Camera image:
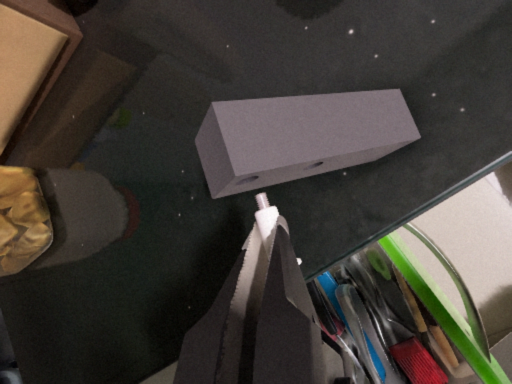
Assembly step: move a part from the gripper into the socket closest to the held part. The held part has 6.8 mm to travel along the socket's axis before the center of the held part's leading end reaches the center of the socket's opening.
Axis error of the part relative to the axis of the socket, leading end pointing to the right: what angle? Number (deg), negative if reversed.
0

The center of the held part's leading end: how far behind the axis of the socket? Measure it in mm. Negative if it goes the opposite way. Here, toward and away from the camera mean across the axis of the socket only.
-8.0

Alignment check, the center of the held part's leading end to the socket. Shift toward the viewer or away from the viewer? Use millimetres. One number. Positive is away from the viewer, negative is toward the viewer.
8.0

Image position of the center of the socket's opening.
(247, 180)

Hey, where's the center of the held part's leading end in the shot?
(259, 193)

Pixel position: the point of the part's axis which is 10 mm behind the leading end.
(270, 224)

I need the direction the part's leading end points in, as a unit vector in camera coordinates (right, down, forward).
[-0.31, -0.94, 0.14]

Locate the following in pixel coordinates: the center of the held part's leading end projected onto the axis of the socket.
(253, 199)

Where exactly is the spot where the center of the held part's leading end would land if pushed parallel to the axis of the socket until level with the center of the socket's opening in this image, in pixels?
(253, 173)
